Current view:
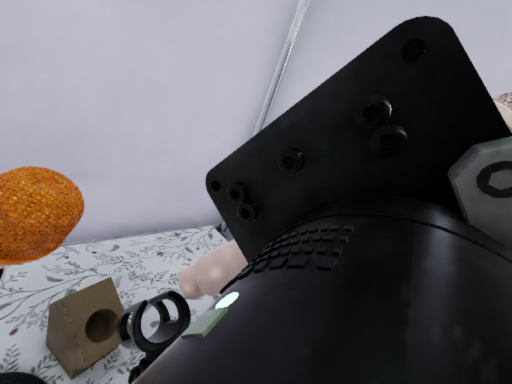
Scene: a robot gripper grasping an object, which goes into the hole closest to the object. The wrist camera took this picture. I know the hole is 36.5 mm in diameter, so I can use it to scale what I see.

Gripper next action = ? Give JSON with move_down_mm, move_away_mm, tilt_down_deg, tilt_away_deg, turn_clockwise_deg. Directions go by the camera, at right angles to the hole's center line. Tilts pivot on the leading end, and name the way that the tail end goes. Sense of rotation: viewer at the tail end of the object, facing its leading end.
{"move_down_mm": 10.8, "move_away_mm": 16.3, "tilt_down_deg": 3, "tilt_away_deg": -6, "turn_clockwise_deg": 0}
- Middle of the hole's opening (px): (102, 325)
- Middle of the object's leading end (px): (190, 283)
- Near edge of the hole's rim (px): (85, 331)
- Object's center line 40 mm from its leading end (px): (229, 266)
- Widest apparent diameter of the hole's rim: 37 px
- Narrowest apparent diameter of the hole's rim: 29 px
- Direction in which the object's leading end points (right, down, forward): [-0.81, 0.45, 0.39]
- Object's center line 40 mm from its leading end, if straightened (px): (226, 270)
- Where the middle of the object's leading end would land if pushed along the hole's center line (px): (86, 320)
